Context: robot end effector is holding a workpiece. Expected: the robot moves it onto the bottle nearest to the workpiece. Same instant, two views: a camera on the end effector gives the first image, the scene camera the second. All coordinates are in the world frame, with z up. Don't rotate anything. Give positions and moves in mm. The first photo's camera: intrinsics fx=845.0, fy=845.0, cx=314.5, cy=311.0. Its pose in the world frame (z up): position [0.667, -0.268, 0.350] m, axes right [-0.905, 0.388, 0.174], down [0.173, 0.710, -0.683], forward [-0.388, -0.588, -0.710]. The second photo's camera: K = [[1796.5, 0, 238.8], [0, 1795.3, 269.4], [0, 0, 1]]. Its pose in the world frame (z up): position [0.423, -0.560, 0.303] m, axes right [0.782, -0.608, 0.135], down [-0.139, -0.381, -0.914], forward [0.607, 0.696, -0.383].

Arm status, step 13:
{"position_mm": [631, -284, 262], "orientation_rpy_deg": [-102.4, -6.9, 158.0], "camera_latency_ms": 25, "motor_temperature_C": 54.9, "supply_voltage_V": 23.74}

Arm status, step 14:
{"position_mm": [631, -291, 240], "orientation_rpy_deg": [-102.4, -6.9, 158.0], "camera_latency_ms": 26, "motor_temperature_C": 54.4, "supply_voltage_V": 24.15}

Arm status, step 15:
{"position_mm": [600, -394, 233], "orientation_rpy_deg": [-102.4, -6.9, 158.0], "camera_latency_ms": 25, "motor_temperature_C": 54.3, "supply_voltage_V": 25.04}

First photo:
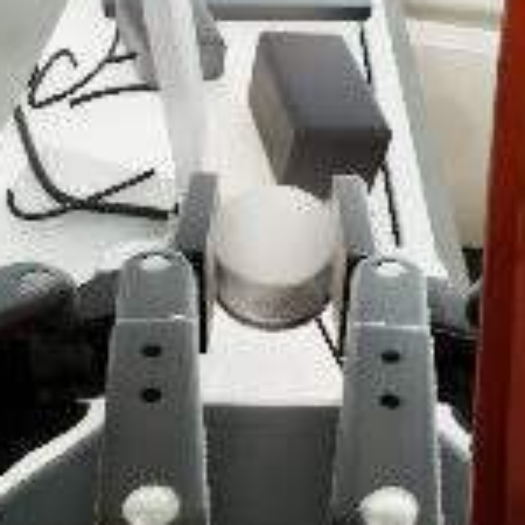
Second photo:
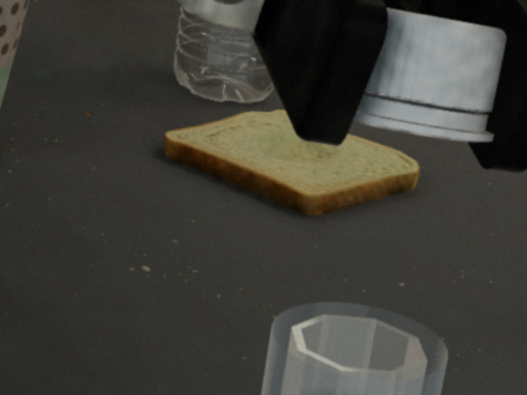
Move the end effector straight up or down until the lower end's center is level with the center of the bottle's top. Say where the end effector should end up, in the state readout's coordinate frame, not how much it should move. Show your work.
Now at [600, -394, 233]
Move by [0, 0, -35]
x: 600 + 0 = 600
y: -394 + 0 = -394
z: 233 - 35 = 198
Answer: [600, -394, 198]
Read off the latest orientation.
[-102.4, -6.9, 158.0]
